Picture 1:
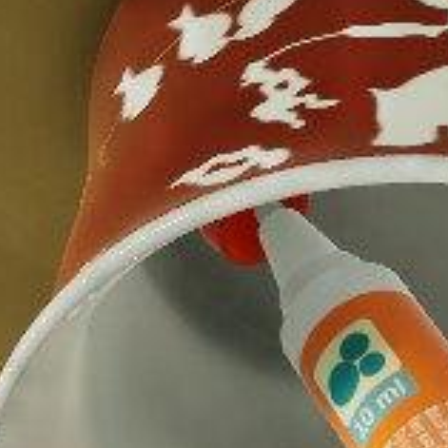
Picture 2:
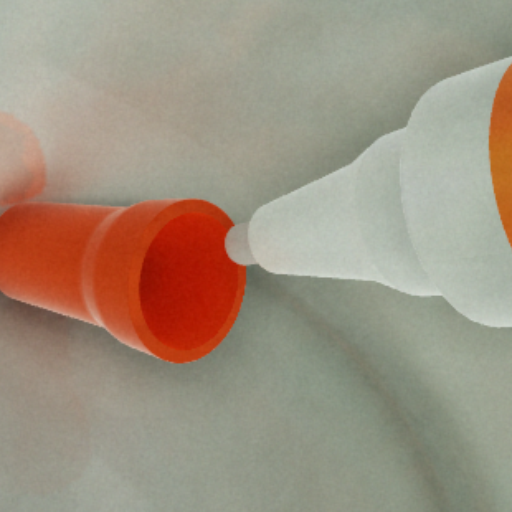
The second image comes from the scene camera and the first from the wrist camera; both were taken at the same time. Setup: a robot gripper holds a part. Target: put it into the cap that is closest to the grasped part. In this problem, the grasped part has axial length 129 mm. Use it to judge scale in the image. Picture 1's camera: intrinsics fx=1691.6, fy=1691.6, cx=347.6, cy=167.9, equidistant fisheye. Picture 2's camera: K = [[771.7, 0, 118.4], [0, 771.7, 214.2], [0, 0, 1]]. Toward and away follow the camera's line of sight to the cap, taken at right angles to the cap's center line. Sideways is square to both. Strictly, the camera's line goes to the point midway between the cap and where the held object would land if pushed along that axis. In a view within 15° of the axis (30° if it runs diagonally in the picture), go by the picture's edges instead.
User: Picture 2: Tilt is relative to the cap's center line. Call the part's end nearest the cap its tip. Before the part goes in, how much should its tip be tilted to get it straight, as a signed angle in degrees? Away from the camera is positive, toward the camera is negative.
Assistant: -9°
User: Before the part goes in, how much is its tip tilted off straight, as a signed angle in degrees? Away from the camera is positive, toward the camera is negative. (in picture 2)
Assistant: +9°
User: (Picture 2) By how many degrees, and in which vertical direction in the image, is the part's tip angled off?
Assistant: 12° down
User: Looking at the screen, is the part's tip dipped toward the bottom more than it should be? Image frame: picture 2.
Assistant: Yes
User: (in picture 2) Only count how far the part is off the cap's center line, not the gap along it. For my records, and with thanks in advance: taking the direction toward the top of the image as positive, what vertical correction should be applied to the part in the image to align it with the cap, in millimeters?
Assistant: -4 mm
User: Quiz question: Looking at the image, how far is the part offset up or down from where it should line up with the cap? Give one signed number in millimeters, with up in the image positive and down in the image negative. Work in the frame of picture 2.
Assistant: +4 mm
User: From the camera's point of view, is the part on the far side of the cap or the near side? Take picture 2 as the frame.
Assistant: The far side
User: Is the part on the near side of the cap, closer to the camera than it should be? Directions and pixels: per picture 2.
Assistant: No
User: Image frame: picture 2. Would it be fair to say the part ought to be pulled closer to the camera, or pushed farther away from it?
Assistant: pulled
